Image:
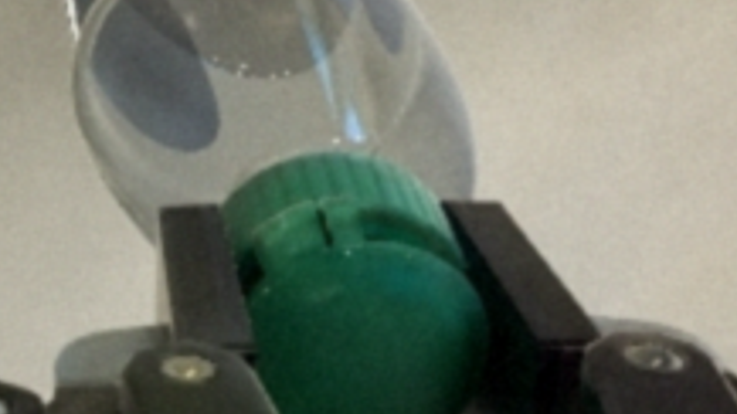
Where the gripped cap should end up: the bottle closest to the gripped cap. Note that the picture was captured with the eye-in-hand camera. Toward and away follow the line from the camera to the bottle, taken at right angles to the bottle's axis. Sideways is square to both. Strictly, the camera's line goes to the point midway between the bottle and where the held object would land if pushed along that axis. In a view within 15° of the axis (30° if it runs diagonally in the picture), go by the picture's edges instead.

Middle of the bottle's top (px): x=308, y=223
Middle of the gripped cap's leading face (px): x=323, y=262
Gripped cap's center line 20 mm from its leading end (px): x=356, y=361
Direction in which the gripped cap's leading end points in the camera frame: [-0.04, -0.51, 0.86]
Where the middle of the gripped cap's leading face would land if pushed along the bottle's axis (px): x=298, y=190
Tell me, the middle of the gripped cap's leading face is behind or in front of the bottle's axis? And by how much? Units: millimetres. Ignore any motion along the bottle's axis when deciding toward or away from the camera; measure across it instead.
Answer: In front, 5.1 mm
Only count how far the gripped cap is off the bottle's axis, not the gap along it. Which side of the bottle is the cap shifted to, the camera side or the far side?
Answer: The camera side, 5.1 mm.
